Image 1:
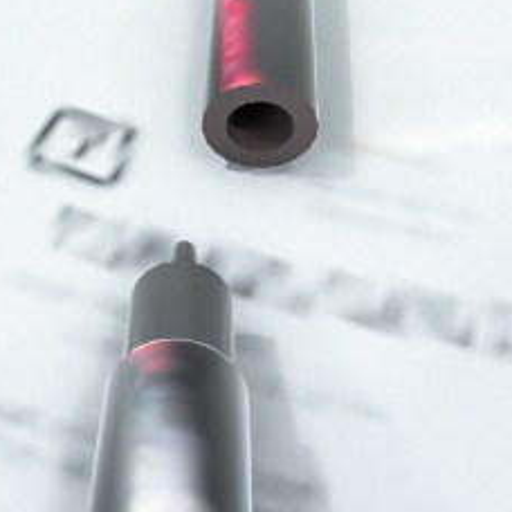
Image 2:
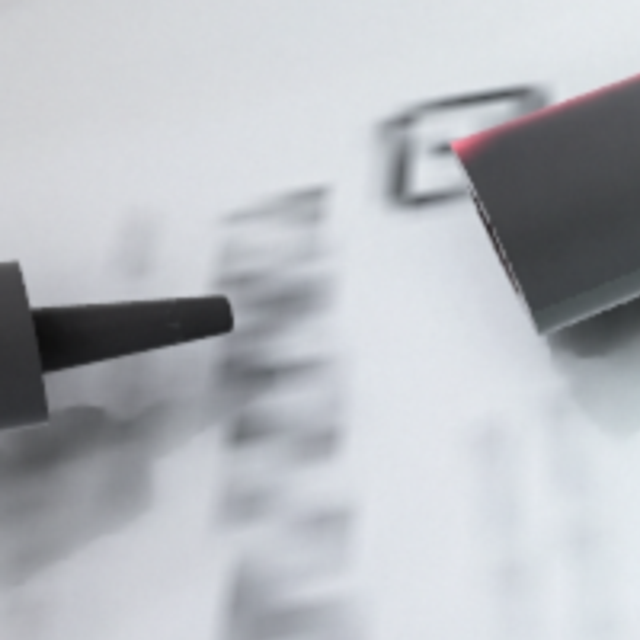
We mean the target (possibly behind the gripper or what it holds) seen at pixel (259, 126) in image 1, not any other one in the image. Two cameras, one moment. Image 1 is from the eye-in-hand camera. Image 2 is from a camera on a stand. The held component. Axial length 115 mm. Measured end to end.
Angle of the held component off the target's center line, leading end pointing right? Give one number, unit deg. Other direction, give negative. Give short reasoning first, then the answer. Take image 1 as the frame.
Leading end at x=184, y=249
30 mm back along its center line: x=175, y=399
If it were straight, that would be at x=168, y=459
The difference has a component of 6.8 px right
At about 9.77 px/mm, that's 6.8 / 9.77 = 0.7 mm
Its back end leans asin(0.7 / 30) = 1° that way, so its leading end points left
Final answer: -1
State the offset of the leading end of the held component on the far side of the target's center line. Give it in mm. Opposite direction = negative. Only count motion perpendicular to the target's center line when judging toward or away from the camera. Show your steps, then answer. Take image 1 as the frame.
Image 1: leading end at x=184, y=249, target at x=259, y=126
Image 2: leading end at x=230, y=313, target at x=494, y=240
Let g be the gap along the axis, d the offset away from image 1's camera, and s the offset to the right in image 1
s ≈ -8.7 mm
In image 1 it looks 15.3 mm out along the axis: 0.69 g + 0.73 d + 0.03 s = 15.3
In image 2 it looks 18.8 mm out along the axis: 1.0 g + 0.02 d - 0.03 s = 18.8
Solving: g = 18.5 mm, d = 3.9 mm
Final answer: 3.9
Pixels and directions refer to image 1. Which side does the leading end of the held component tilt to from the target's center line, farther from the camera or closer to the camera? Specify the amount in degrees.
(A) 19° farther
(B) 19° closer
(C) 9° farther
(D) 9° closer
A
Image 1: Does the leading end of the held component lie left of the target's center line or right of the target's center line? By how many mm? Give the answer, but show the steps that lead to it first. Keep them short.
Leading end at x=184, y=249, target at x=259, y=126
Gap along the axis ≈ 18.4 mm
Pushed straight in, it lands at x=193, y=144
Its miss has a component of 65.9 px left
Scale that way ≈ 7.55 px/mm
Offset = 65.9 / 7.55 = 8.7 mm
Final answer: Left, 8.7 mm
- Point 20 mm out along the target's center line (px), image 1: x=257, y=241
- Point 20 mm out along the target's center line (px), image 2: x=207, y=352
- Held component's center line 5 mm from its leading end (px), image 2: x=153, y=324
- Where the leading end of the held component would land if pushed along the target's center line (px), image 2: x=478, y=217
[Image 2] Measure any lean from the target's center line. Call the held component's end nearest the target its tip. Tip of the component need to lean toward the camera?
Yes
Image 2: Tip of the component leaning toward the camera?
No
